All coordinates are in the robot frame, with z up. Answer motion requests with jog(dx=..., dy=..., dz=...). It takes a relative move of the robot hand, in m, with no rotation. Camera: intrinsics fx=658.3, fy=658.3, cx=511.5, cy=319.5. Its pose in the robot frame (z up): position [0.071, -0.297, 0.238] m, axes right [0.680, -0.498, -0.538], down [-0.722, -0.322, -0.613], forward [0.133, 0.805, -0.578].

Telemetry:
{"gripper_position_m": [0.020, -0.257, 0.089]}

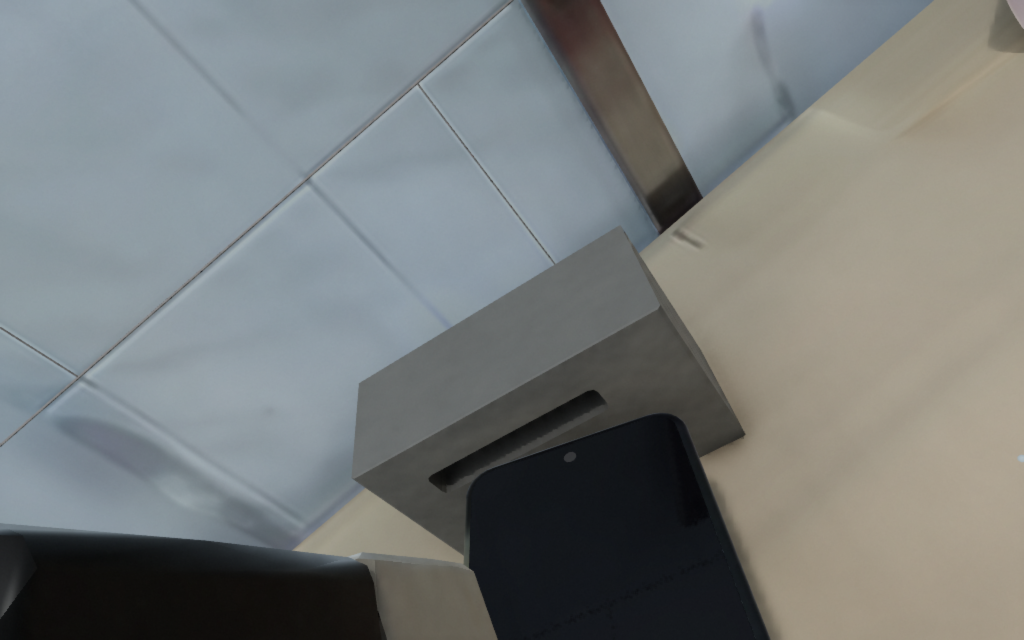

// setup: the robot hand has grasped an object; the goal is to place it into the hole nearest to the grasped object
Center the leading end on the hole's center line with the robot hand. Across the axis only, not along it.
jog(dx=-0.023, dy=0.012, dz=-0.008)
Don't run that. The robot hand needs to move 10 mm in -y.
jog(dx=0.000, dy=-0.010, dz=0.000)
